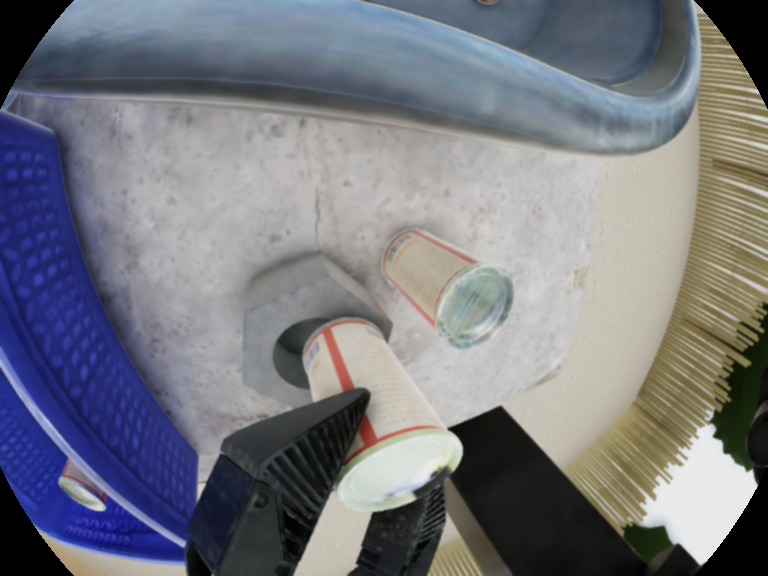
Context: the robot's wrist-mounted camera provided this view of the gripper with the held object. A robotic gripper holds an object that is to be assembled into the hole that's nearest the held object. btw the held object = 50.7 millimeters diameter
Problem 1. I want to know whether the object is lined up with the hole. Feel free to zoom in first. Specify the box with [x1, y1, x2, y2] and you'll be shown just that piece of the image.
[190, 270, 460, 540]
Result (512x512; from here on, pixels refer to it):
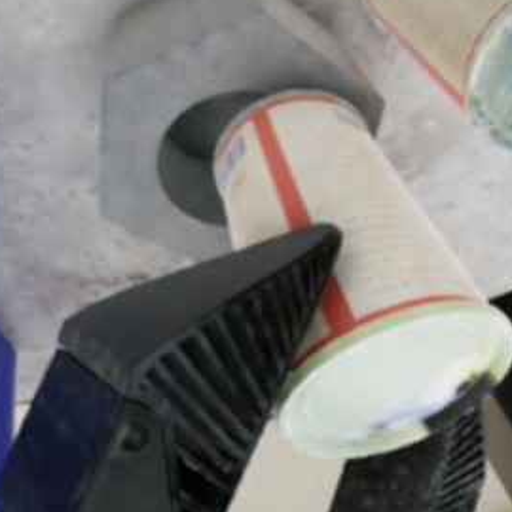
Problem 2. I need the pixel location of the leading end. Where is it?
(294, 161)
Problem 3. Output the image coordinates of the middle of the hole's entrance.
(239, 164)
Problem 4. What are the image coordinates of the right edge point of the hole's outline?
(319, 140)
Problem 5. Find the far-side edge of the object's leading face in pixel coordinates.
(310, 219)
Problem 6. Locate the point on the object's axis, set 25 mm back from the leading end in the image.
(315, 210)
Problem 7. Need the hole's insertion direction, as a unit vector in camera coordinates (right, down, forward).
[-0.33, -0.38, 0.87]
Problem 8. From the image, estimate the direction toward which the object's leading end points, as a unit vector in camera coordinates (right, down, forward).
[-0.34, -0.35, 0.87]
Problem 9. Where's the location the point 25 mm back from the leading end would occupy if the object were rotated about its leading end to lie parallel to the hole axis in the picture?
(314, 211)
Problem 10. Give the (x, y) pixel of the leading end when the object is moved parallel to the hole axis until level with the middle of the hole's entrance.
(291, 153)
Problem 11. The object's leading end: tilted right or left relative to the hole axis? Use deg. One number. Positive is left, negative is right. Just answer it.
1.1
